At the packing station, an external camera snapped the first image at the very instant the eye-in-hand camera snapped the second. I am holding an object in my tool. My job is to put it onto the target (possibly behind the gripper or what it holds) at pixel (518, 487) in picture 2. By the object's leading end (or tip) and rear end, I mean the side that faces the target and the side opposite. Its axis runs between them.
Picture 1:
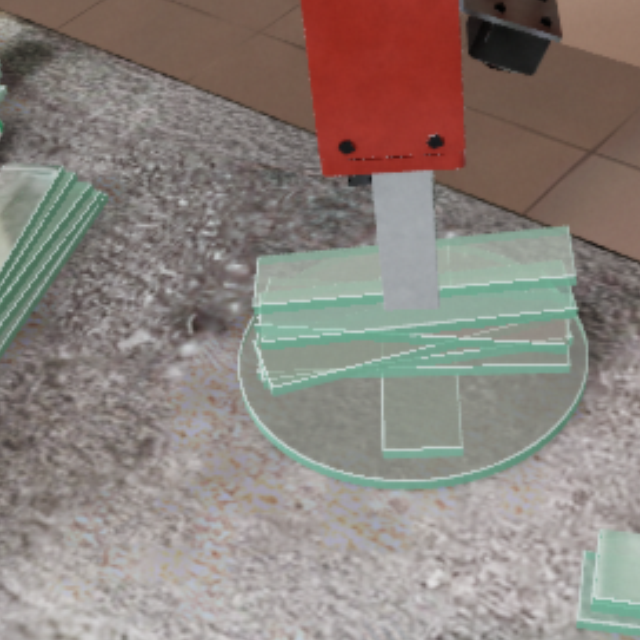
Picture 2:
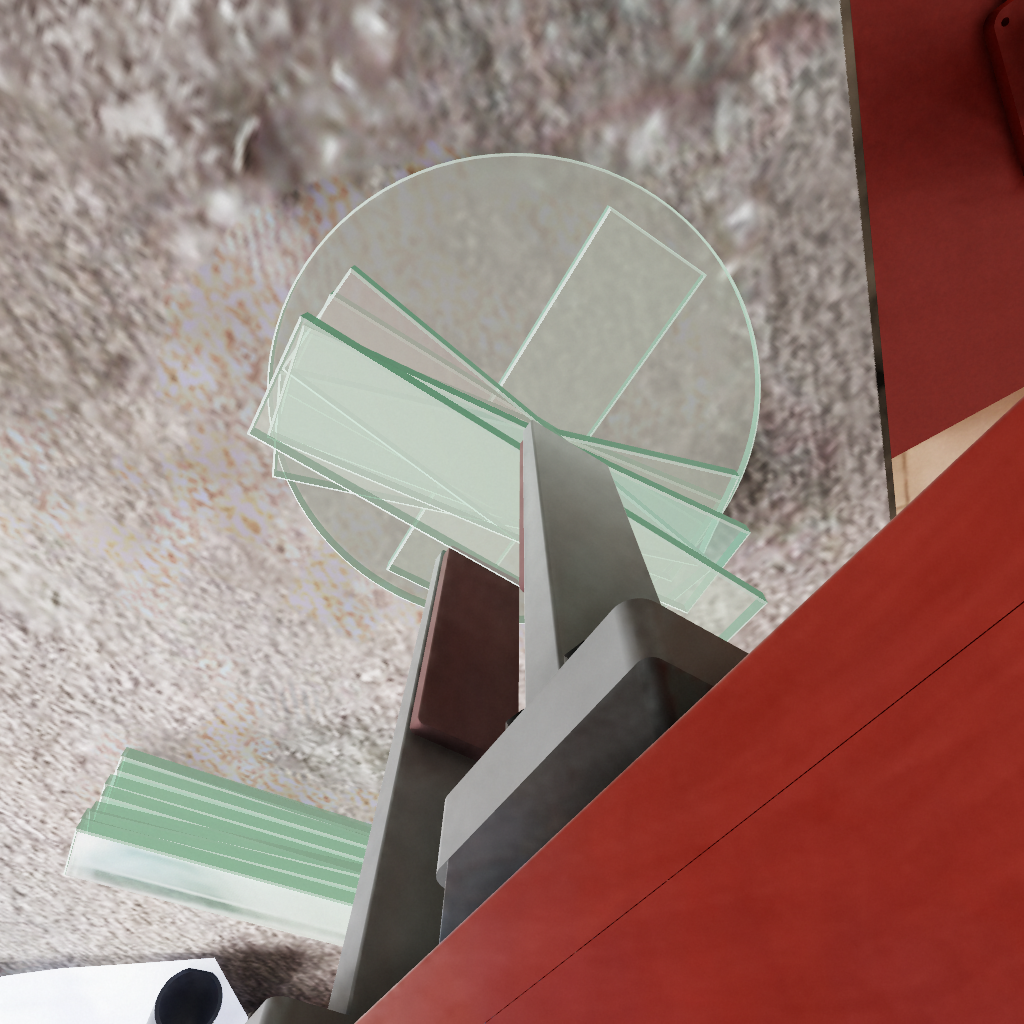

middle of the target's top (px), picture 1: (413, 299)
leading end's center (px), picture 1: (411, 274)
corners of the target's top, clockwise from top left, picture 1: (257, 291), (562, 258), (578, 308), (260, 342)
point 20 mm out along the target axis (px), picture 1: (410, 260)
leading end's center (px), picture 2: (518, 513)
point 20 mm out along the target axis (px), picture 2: (519, 527)
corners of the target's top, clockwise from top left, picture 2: (301, 323), (753, 532), (688, 615), (264, 438)
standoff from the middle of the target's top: 13.0 mm
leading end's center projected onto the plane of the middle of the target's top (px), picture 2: (518, 488)
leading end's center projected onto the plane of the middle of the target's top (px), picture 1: (413, 300)
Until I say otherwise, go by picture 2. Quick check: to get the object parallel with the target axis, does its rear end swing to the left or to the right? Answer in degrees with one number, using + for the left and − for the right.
-4
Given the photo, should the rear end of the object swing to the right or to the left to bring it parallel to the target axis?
right
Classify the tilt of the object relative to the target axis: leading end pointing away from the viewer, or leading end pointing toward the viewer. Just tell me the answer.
away
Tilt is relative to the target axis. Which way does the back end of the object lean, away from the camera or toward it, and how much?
Toward the camera, 2 degrees.
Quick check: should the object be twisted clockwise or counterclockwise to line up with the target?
counterclockwise
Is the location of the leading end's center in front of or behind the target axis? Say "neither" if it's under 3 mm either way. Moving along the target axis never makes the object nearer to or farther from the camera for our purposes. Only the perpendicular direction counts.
neither
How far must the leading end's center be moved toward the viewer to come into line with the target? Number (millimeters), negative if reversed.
+0.1
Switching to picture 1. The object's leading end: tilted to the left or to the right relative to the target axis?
right
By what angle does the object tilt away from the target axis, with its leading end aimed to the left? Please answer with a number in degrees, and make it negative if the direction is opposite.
-4
